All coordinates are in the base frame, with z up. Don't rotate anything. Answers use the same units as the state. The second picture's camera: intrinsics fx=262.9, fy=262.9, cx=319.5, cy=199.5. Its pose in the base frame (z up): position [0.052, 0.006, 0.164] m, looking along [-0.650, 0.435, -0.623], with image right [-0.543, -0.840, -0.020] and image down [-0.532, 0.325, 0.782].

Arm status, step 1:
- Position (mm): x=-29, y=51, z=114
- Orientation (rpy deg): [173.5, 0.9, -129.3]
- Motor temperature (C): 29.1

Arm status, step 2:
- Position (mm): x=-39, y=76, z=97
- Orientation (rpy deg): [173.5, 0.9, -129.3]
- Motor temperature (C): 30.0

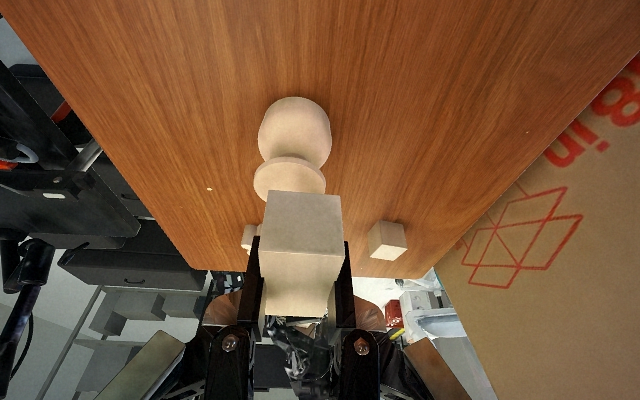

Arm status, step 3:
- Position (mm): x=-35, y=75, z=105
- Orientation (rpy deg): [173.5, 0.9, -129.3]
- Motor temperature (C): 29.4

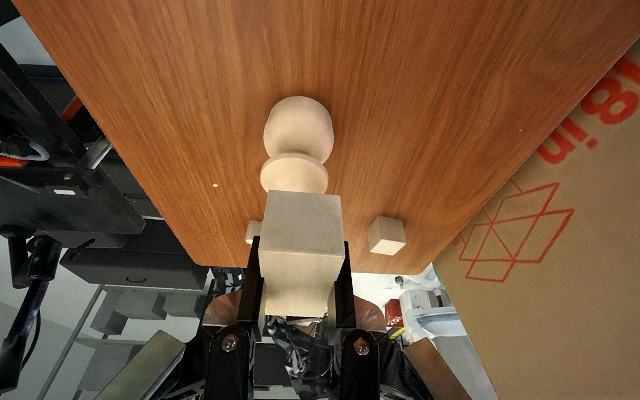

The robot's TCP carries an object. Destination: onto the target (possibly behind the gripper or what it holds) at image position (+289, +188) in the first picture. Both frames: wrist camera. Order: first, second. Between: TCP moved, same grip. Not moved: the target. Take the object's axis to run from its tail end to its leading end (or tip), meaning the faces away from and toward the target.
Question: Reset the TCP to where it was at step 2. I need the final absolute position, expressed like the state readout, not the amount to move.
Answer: x=-39, y=76, z=97
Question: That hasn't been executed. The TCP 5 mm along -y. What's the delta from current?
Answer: x=0, y=-5, z=0
